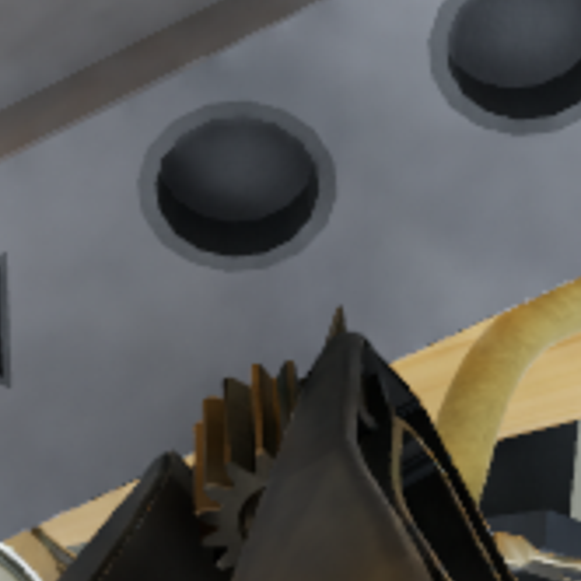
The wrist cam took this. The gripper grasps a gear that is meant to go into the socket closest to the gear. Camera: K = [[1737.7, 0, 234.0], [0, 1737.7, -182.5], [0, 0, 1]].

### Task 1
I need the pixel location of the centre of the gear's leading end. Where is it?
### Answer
(281, 429)
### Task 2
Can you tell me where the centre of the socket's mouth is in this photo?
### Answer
(237, 187)
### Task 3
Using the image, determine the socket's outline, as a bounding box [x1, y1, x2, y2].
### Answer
[155, 116, 318, 256]
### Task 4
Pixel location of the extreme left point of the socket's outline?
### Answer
(155, 191)
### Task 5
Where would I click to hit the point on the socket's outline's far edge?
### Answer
(241, 257)
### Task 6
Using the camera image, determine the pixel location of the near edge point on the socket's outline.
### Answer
(233, 116)
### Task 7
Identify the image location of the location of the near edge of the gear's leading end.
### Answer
(278, 358)
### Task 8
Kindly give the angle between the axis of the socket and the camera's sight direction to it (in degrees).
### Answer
33.0
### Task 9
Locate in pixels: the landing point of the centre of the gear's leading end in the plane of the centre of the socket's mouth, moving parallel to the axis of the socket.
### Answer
(268, 230)
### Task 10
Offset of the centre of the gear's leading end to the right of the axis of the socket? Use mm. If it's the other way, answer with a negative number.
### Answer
+3.7
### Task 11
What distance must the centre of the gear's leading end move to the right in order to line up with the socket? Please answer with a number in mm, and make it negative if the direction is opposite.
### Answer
-3.7
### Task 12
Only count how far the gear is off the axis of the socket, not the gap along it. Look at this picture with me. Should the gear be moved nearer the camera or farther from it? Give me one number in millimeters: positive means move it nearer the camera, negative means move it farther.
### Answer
+6.5 mm
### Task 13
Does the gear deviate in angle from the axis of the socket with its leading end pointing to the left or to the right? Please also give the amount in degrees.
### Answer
0.4° left
